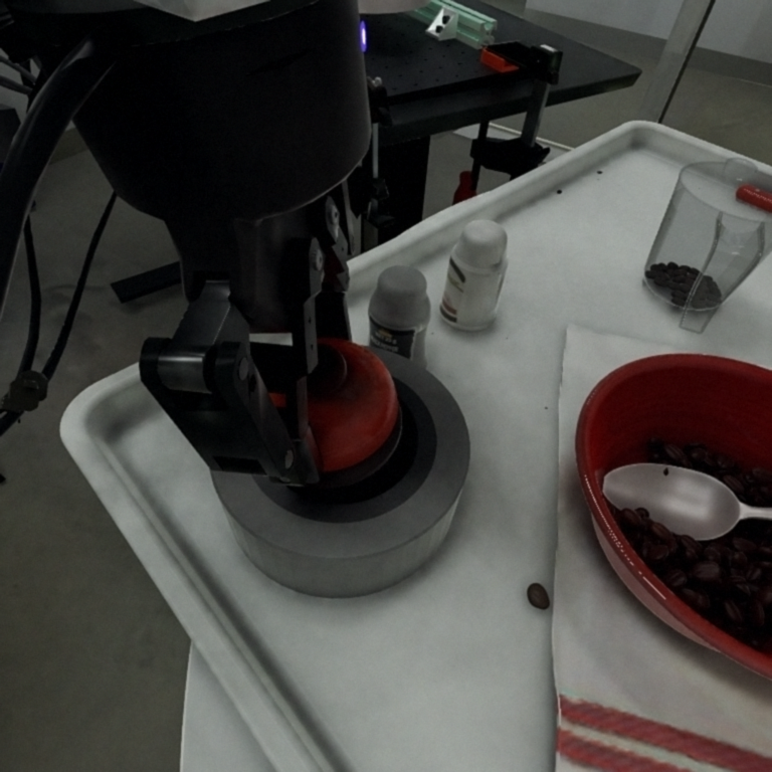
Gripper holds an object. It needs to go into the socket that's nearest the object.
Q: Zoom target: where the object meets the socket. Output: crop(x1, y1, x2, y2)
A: crop(160, 260, 510, 610)
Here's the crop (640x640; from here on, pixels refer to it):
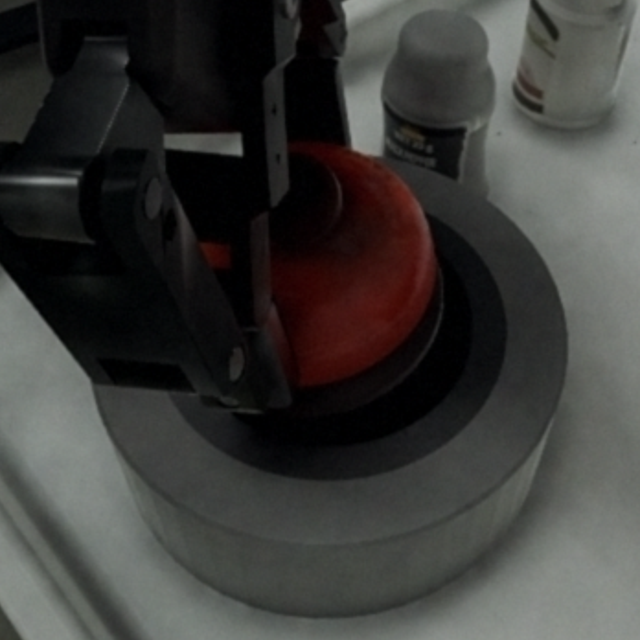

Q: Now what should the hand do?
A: Swing the object's back end 3° to the right, pivoting on its leading end. Move the object 7 mm to the right and 4 mm nearer to the camera. Then guide it straight in.

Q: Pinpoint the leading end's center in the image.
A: (306, 297)

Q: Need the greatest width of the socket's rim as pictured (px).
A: 283 px

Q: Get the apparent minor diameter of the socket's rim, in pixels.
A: 231 px

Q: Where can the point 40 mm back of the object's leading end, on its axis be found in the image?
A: (294, 197)

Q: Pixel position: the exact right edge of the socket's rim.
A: (471, 311)

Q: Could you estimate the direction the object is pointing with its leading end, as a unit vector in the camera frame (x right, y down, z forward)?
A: [-0.01, 0.64, 0.77]

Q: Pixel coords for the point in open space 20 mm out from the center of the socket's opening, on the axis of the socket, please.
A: (332, 271)

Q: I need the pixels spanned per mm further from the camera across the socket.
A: 3.1

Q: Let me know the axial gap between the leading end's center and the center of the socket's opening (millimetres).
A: 4 mm

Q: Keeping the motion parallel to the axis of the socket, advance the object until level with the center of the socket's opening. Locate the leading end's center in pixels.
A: (307, 305)
